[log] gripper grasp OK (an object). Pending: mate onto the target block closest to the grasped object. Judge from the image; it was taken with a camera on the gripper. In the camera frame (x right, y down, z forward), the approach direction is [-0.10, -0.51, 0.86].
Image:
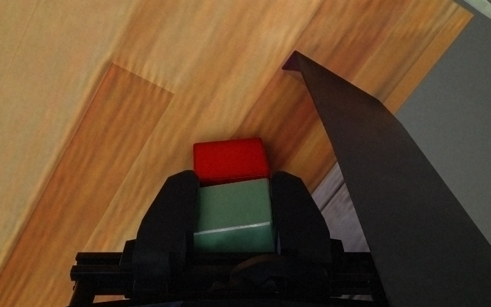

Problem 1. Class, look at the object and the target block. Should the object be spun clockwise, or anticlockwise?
clockwise

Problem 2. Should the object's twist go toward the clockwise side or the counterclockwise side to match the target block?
clockwise

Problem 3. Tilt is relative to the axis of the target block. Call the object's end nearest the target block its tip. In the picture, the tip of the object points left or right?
right

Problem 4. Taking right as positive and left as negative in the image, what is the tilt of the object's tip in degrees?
4°

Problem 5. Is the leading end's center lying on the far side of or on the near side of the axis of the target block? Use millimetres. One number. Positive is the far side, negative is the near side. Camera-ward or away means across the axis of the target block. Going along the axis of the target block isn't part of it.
-4.1

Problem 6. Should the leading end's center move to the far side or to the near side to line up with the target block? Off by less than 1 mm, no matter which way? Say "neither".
Far side

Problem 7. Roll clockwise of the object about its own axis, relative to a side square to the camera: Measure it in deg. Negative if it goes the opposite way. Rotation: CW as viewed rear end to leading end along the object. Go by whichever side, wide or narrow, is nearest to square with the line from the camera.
-10

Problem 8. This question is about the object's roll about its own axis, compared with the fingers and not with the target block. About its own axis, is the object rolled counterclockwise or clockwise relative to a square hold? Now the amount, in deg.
Counterclockwise, 9°

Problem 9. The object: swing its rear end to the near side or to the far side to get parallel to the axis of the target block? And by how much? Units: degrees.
Far side, 3°

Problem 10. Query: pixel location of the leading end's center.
[235, 215]

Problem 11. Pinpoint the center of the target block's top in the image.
[234, 207]

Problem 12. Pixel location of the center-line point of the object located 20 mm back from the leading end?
[235, 247]

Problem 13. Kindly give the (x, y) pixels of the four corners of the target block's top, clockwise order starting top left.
[193, 180], [270, 172], [272, 232], [200, 239]

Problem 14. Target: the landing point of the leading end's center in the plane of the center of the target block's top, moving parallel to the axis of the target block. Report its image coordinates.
[233, 198]
